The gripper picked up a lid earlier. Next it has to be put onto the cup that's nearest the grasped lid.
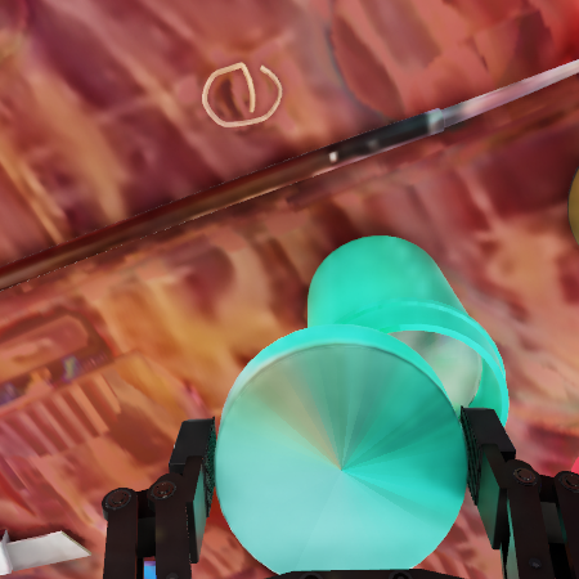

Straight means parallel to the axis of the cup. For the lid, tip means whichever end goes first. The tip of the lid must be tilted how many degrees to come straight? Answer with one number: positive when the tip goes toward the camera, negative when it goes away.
+13.5°
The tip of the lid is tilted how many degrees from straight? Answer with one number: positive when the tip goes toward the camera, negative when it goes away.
-13.5°
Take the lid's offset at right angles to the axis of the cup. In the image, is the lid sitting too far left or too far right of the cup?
Left
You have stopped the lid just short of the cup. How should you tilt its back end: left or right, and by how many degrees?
Left, 2.1°
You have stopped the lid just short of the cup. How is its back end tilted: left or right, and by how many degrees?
Right, 2.1°
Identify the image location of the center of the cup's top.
(407, 413)
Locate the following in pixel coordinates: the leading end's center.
(337, 440)
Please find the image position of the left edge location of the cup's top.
(307, 430)
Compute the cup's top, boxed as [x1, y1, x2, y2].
[307, 323, 509, 493]
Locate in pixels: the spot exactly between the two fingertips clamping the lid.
(337, 431)
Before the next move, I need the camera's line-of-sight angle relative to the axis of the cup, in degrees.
39.2
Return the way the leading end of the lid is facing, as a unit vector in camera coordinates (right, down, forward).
[-0.01, -0.07, 1.00]
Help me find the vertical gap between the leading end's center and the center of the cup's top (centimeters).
0.95
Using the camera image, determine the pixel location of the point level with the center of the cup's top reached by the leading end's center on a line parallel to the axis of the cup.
(335, 417)
